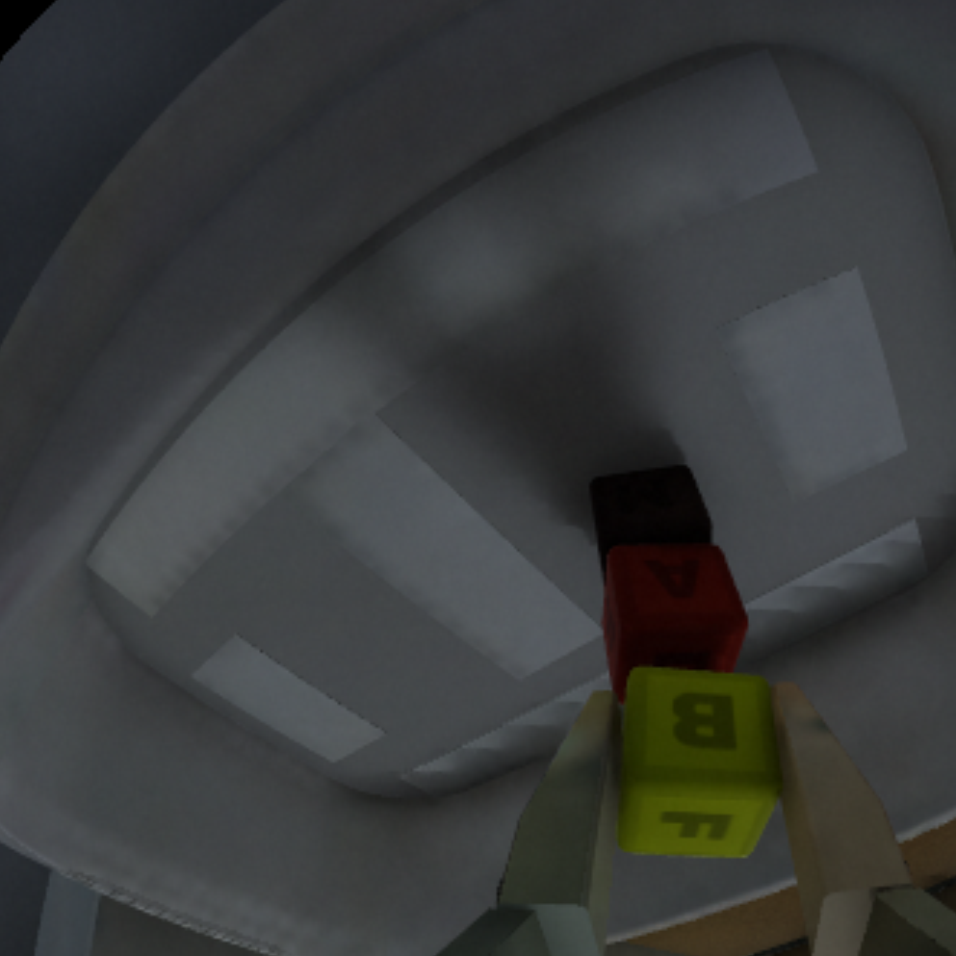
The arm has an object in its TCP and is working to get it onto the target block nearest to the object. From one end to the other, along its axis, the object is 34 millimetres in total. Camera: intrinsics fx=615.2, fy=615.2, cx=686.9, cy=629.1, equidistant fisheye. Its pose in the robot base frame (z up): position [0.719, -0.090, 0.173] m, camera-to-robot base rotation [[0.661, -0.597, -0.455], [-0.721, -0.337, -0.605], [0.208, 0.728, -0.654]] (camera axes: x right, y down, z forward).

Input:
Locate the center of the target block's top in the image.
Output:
(680, 668)

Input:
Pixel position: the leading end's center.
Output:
(691, 710)

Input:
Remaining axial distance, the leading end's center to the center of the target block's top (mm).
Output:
13.9 mm

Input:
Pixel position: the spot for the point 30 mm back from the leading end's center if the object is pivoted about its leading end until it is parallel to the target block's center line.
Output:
(718, 814)

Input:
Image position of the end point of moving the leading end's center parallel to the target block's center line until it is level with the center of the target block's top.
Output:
(680, 668)

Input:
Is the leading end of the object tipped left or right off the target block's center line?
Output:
right

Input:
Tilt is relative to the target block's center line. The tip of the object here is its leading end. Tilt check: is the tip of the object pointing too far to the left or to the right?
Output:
right

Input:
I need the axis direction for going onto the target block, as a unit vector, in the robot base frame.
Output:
[0.00, 0.00, -1.00]

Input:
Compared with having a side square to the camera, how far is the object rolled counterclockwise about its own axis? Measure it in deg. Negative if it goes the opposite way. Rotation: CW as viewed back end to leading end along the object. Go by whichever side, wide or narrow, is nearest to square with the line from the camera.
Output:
-9

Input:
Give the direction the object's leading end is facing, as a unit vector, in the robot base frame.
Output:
[0.06, -0.20, -0.98]

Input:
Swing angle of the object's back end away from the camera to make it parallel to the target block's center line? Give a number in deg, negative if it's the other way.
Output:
7

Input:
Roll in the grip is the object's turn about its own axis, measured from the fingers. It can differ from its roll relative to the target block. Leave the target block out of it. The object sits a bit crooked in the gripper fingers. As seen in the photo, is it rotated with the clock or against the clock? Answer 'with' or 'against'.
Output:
with

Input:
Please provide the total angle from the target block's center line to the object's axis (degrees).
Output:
12 degrees
